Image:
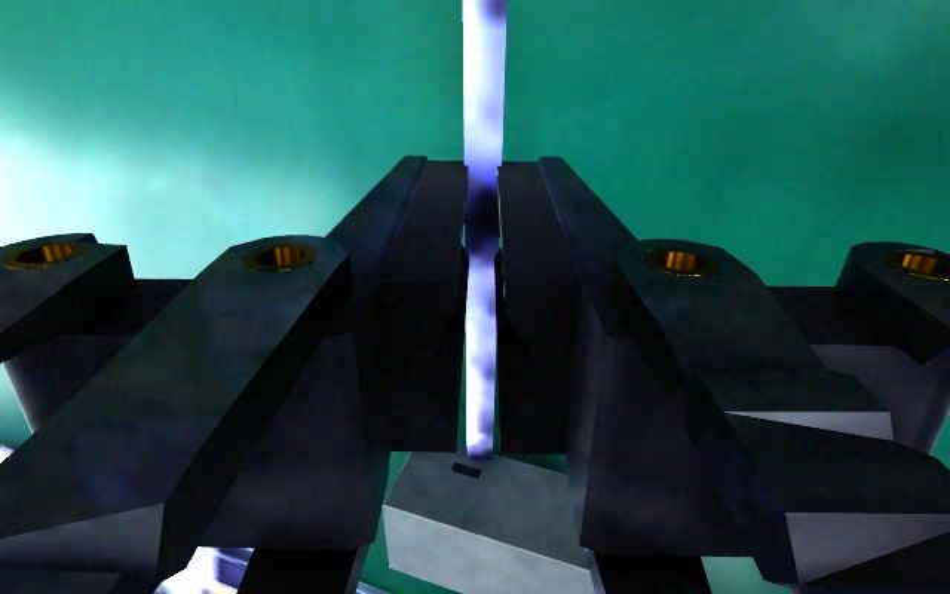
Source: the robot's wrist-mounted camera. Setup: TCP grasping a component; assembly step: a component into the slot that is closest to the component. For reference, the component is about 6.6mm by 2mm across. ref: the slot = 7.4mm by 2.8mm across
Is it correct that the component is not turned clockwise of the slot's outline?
Yes
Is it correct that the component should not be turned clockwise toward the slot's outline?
No
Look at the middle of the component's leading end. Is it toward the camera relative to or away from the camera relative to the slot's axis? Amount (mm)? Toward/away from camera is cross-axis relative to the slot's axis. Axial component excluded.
Away, 3.8 mm
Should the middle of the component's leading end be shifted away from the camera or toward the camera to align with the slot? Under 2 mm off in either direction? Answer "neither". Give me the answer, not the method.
Toward
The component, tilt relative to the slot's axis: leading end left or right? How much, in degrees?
Right, 1°
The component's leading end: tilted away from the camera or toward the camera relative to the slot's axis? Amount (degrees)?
0°
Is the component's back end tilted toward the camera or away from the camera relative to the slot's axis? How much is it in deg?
0°
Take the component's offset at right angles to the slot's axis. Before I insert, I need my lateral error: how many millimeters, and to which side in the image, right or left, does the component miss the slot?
3.4 mm, right
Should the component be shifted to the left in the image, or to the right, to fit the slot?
It should be shifted to the left.
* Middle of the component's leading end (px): (479, 457)
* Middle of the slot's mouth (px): (466, 470)
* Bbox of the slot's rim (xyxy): [451, 462, 481, 478]
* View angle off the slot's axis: 37°
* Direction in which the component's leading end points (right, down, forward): [0.00, 0.80, 0.59]
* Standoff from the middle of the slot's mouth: 0.6 mm
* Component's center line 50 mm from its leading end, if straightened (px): (487, 306)
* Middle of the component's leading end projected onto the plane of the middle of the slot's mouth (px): (479, 458)
